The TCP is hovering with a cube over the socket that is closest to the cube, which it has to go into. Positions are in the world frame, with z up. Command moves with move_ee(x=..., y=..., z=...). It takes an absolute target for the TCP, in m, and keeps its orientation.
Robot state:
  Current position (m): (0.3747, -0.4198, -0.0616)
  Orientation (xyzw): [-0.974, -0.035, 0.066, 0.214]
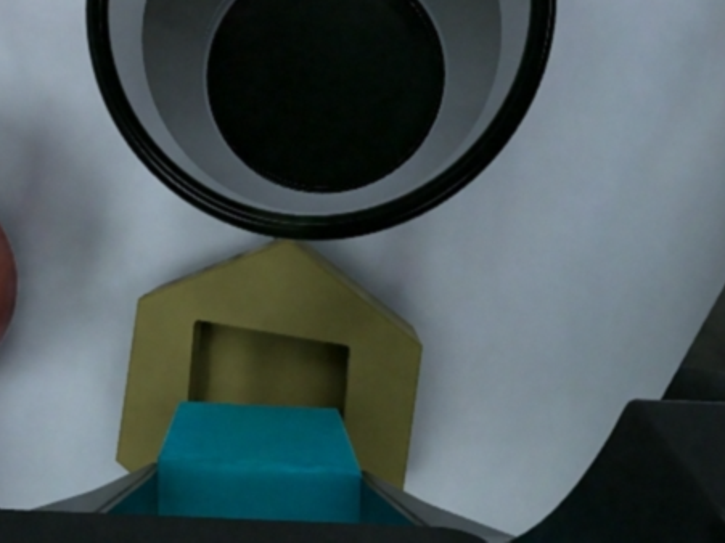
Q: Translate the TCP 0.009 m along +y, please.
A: move_ee(x=0.3747, y=-0.4108, z=-0.0616)
